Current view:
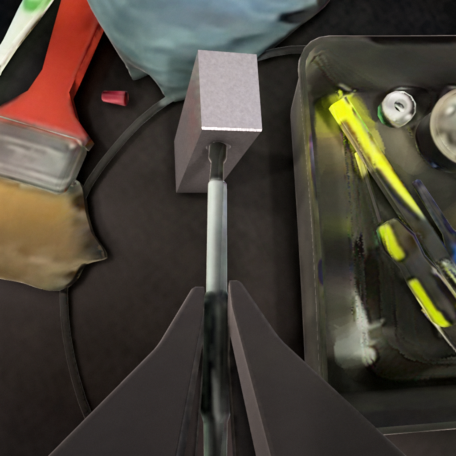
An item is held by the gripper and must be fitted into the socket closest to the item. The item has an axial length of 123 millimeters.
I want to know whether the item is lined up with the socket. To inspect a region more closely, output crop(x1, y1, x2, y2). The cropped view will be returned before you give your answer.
crop(150, 110, 260, 220)
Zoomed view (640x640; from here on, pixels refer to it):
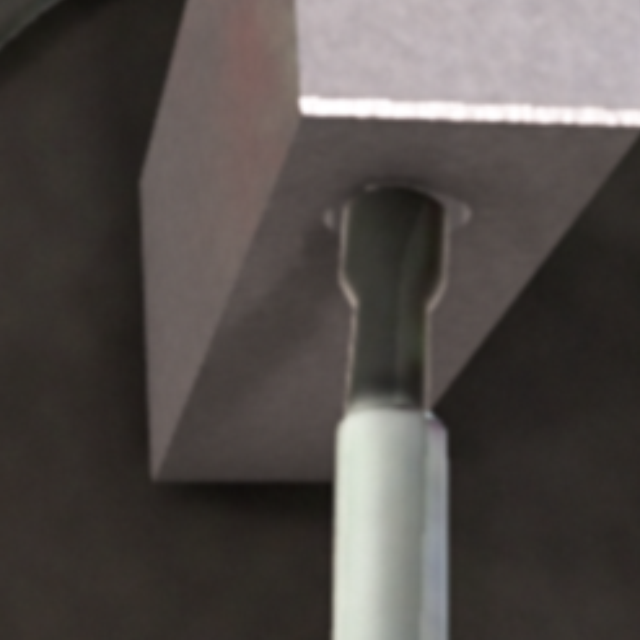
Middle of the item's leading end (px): (395, 206)
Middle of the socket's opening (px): (397, 217)
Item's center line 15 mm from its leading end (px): (393, 441)
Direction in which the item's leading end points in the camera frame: [0.00, -0.93, 0.36]
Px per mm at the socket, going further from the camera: 6.0
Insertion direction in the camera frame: [-0.06, -0.99, 0.16]

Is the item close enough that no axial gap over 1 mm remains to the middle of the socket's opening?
Yes
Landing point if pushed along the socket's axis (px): (395, 190)
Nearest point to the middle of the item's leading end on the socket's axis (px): (398, 232)

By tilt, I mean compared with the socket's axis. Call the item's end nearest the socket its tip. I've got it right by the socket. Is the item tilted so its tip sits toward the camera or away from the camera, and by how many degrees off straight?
Tip away from the camera, 12°

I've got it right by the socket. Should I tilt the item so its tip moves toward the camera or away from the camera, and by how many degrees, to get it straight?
Tip toward the camera, 12°

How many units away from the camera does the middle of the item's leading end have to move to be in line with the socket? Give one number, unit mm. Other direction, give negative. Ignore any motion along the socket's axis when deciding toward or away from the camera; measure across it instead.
4.4

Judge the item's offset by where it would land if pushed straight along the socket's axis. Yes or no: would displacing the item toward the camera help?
No

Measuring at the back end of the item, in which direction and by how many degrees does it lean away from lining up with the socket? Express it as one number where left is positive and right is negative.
+3°

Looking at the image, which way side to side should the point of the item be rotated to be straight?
Left
